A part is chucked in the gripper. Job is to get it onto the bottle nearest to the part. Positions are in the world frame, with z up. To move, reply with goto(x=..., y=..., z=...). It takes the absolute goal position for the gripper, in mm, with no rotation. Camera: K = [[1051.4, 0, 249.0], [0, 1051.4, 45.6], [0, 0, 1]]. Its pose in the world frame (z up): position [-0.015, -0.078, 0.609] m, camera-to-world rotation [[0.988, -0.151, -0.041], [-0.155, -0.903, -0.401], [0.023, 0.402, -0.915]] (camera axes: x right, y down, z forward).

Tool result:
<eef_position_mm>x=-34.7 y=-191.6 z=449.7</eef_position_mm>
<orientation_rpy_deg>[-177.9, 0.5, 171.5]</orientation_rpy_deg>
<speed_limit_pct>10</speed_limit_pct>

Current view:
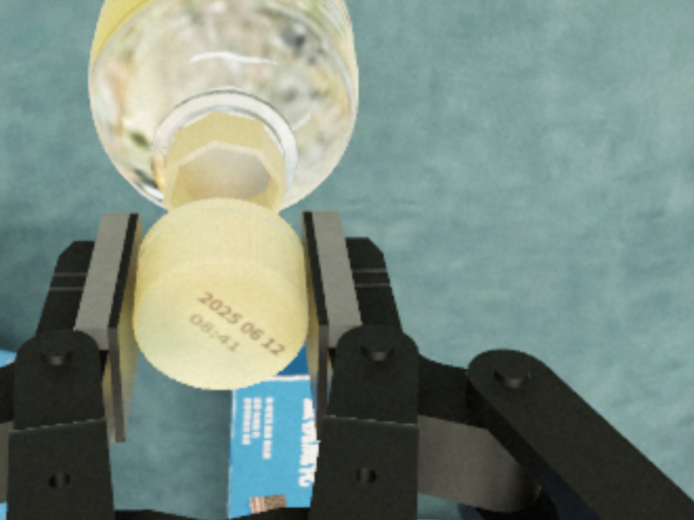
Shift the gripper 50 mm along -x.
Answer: goto(x=-84.7, y=-191.6, z=449.7)

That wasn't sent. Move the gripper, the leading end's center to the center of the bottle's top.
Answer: goto(x=-34.2, y=-191.4, z=426.2)
